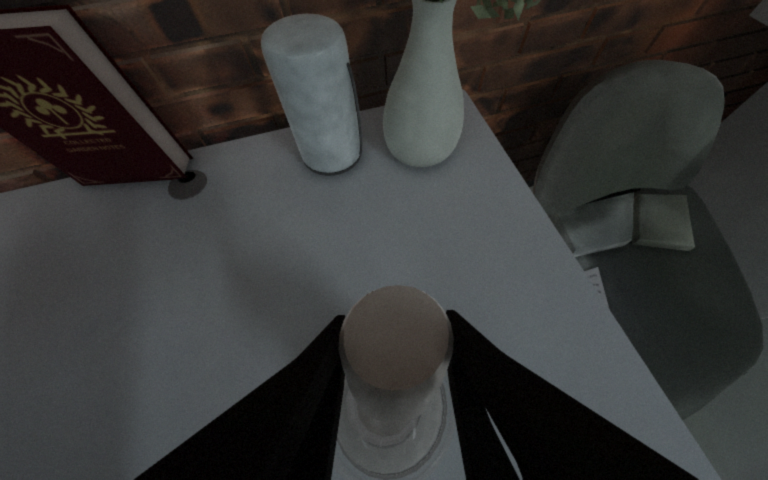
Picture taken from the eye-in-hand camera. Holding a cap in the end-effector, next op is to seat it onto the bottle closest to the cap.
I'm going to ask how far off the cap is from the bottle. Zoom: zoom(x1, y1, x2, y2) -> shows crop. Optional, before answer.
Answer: zoom(310, 250, 540, 480)
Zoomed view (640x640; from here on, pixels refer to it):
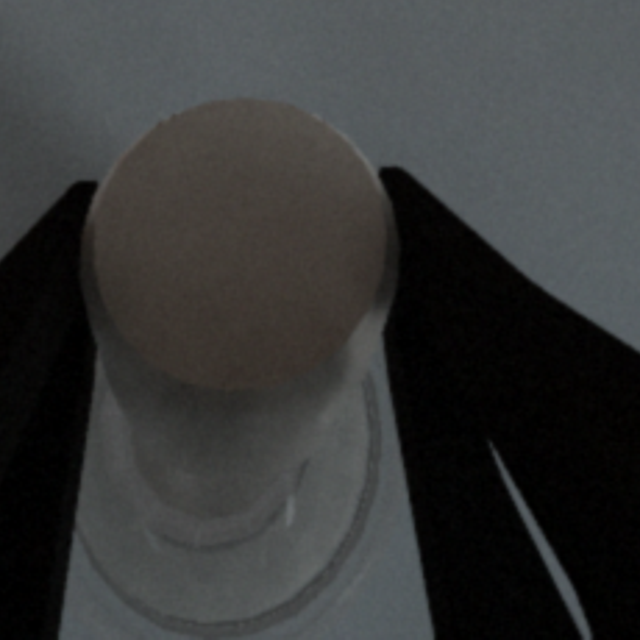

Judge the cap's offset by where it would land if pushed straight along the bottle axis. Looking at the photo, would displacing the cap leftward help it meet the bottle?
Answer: Yes

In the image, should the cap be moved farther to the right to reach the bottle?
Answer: No

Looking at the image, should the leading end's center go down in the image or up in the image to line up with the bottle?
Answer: Down

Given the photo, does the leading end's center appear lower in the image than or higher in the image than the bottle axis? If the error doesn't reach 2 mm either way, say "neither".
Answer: Higher

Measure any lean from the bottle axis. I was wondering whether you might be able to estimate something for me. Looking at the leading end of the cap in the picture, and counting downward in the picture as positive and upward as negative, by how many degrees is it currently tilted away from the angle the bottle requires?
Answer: +13°

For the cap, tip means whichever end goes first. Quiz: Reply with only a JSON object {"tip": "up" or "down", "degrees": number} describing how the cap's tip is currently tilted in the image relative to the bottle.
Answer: {"tip": "down", "degrees": 13}
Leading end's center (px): (237, 323)
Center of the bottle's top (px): (204, 421)
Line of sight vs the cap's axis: 19°
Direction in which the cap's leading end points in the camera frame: [0.02, 0.66, 0.75]
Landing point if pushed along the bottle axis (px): (237, 341)
